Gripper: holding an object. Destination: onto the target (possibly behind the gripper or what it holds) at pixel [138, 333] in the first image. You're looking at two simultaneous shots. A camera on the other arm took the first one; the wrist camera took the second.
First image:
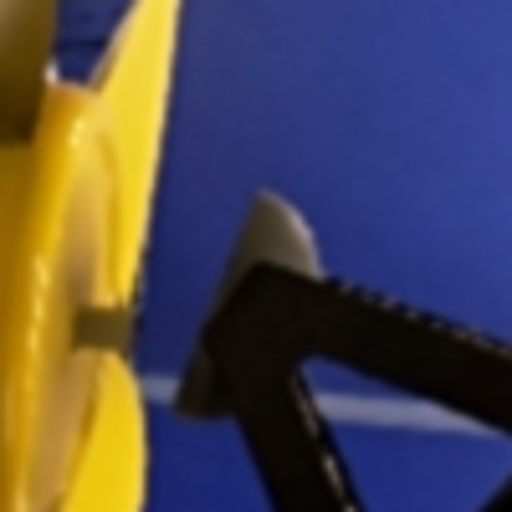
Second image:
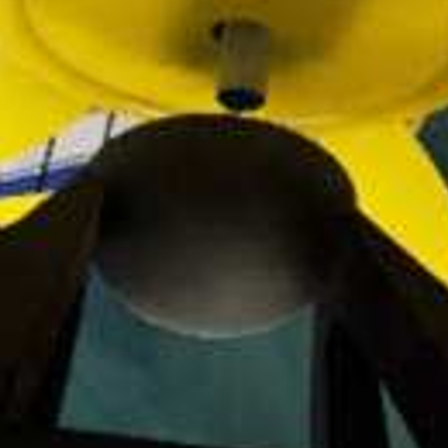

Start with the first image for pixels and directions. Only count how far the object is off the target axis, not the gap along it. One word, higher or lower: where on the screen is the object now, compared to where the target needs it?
higher
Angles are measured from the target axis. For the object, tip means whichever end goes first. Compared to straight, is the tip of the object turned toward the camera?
Yes
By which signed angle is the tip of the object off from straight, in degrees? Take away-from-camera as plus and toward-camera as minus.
-3.0°
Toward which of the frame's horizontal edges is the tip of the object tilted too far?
Toward the top edge
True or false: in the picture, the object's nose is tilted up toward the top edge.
True
